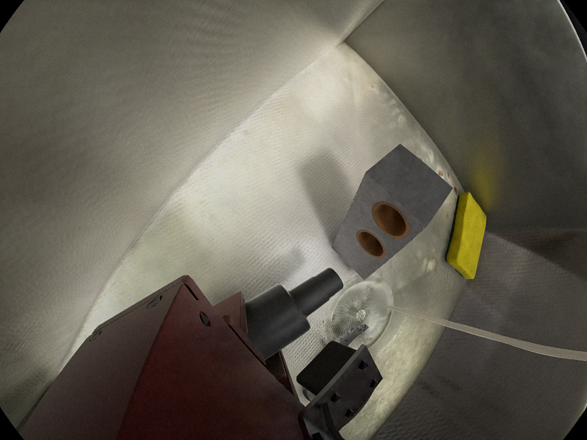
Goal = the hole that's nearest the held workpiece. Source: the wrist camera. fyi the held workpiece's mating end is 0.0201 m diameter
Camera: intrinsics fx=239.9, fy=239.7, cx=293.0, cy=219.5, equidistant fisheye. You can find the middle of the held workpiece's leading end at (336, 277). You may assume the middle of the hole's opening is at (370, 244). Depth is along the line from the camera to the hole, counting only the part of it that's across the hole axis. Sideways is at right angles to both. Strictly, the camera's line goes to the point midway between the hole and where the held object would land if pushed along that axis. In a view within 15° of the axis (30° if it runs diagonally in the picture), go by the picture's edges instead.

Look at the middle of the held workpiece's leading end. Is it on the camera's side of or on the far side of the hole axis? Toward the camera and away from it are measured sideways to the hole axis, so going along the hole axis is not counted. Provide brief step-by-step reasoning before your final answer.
Leading end at (336, 277), hole at (370, 244)
Gap along the axis ≈ 31.7 mm
Pushed straight in, it lands at (365, 247)
Its miss has a component of 5.7 px away from the camera
Scale that way ≈ 0.68 px/mm
Offset = 5.7 / 0.68 = 8.4 mm
Answer: far side
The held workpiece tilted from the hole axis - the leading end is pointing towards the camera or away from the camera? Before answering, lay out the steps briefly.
If it were straight, the held workpiece would be seen about 72° from end-on
It's seen about 76° from end-on
Its tail end leans 76 - 72 = 4° away from the camera, so its leading end points towards the camera
Answer: towards
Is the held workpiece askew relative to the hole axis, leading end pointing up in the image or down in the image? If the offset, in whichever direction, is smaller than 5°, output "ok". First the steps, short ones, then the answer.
Leading end at (336, 277)
50 mm back along its center line: (273, 319)
If it were straight, that would be at (280, 328)
The difference has a component of 10.6 px up in the image
At about 1.56 px/mm, that's 10.6 / 1.56 = 6.8 mm
Its tail end leans asin(6.8 / 50) = 8° that way, so its leading end points down in the image
Answer: down
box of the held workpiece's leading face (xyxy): [328, 266, 344, 287]
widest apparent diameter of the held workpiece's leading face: 25 px
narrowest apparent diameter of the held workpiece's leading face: 6 px
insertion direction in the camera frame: [0.74, -0.58, 0.34]
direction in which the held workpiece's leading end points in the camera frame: [0.83, -0.51, 0.23]
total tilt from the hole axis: 9°
